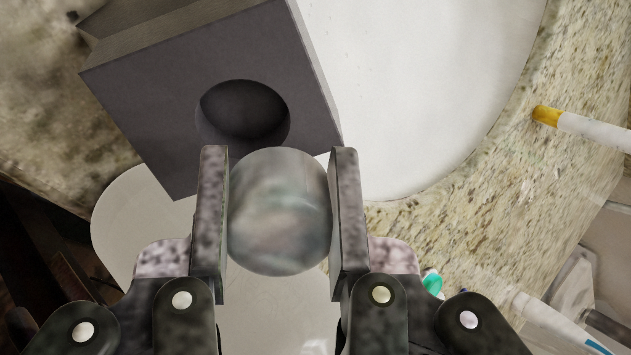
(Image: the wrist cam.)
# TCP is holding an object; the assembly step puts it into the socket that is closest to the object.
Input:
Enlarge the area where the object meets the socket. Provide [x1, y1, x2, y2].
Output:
[140, 40, 390, 290]
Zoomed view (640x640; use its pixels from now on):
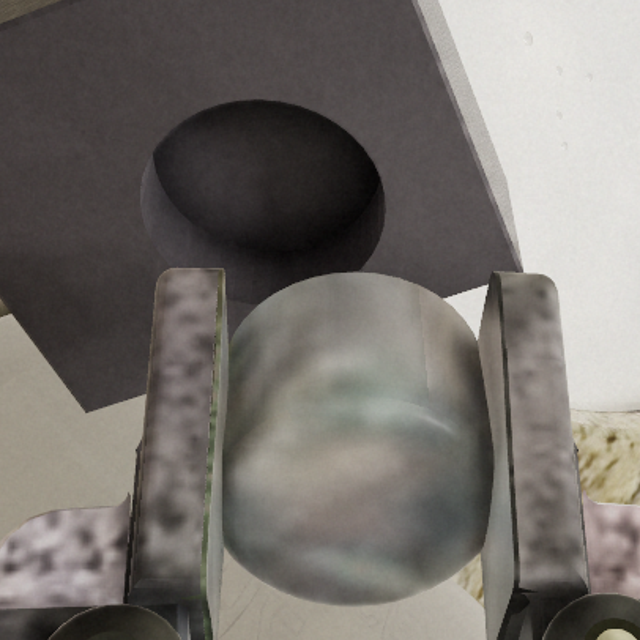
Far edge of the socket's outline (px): (262, 305)
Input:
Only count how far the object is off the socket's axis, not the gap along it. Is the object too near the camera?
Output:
No
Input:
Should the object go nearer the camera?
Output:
Yes
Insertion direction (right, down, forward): [-0.06, -0.64, 0.77]
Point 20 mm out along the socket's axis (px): (256, 296)
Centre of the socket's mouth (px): (264, 208)
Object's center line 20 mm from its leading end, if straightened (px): (355, 505)
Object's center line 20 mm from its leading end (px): (357, 499)
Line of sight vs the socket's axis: 33.2 deg
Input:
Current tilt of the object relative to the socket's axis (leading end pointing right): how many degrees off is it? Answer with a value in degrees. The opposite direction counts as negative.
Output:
-0.2
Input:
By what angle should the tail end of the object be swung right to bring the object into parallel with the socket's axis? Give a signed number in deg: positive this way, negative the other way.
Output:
-0.2
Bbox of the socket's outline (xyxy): [141, 99, 385, 305]
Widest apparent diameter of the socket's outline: 245 px
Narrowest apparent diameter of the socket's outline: 203 px
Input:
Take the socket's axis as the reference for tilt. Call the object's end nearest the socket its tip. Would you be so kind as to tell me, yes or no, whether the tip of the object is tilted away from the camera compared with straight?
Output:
Yes
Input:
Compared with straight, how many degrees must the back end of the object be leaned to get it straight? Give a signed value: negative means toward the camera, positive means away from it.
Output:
+2.7°
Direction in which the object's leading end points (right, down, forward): [-0.07, -0.60, 0.80]
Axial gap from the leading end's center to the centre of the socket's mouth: 34 mm
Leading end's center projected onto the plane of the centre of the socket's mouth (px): (353, 220)
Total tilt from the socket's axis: 2.7 deg
